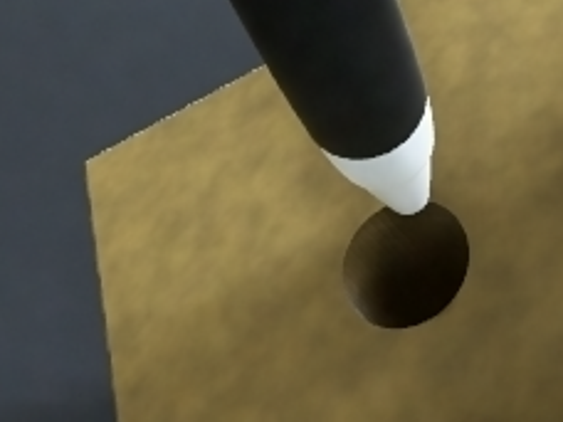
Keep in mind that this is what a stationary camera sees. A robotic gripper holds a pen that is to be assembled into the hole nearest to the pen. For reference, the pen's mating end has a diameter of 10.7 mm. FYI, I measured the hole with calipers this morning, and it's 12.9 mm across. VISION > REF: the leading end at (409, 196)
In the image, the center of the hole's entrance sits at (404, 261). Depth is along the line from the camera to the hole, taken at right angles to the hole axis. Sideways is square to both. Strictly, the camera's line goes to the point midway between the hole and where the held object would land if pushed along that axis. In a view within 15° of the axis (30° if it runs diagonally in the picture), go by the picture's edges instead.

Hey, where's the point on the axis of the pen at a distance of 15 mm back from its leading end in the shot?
(374, 122)
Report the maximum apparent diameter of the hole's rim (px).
138
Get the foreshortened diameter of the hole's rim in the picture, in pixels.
117
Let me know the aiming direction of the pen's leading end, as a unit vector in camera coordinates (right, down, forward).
[0.24, 0.56, 0.79]
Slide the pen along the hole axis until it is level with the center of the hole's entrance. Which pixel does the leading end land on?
(417, 206)
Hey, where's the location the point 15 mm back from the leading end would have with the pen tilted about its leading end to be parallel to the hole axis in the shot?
(344, 119)
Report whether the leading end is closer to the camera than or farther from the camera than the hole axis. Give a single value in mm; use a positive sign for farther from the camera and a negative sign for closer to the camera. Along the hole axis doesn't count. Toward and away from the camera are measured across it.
4
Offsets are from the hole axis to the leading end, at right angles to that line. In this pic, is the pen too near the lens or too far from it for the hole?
Too far
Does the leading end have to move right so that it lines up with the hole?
No
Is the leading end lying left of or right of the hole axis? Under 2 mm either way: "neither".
Right
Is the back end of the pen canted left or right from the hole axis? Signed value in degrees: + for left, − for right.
-6
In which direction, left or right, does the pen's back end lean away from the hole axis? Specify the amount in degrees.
6° right
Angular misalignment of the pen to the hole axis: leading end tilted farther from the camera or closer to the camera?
Farther
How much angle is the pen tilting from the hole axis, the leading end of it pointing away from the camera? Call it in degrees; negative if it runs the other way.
9
